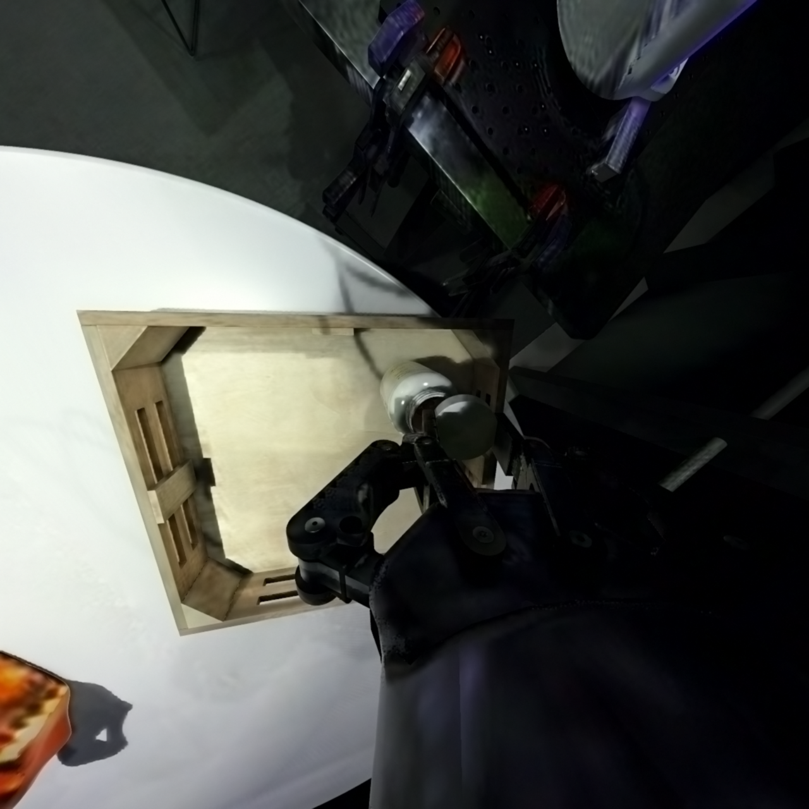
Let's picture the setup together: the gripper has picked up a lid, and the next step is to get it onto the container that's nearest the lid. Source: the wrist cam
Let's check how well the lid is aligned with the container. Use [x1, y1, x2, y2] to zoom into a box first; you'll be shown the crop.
[370, 350, 520, 500]
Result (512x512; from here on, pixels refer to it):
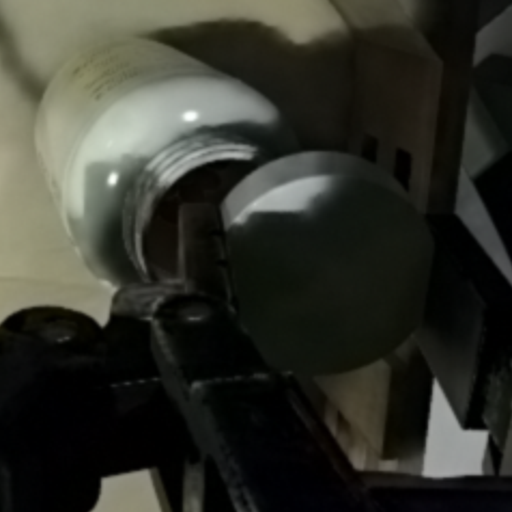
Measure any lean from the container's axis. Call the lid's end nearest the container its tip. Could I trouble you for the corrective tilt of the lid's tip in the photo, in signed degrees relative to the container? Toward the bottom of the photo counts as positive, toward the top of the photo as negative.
+5.3°
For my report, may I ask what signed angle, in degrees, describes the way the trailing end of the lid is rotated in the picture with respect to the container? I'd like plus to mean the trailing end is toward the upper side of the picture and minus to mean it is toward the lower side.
-5.3°
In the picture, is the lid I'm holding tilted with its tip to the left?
No
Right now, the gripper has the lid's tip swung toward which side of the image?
Right
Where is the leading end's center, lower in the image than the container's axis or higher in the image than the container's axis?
higher
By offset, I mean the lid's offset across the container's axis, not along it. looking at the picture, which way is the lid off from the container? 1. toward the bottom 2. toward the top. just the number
2
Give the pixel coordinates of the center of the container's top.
(224, 235)
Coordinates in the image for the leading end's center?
(313, 252)
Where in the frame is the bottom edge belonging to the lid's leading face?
(305, 345)
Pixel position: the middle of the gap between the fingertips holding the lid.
(311, 256)
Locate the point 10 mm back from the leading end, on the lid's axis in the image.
(322, 277)
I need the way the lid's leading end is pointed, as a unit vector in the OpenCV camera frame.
[0.03, -0.37, 0.93]
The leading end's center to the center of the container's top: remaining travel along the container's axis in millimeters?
15.0 mm
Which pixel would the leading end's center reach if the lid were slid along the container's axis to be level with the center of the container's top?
(283, 226)
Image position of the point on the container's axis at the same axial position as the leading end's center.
(249, 262)
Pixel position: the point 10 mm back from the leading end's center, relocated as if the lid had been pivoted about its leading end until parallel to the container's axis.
(336, 272)
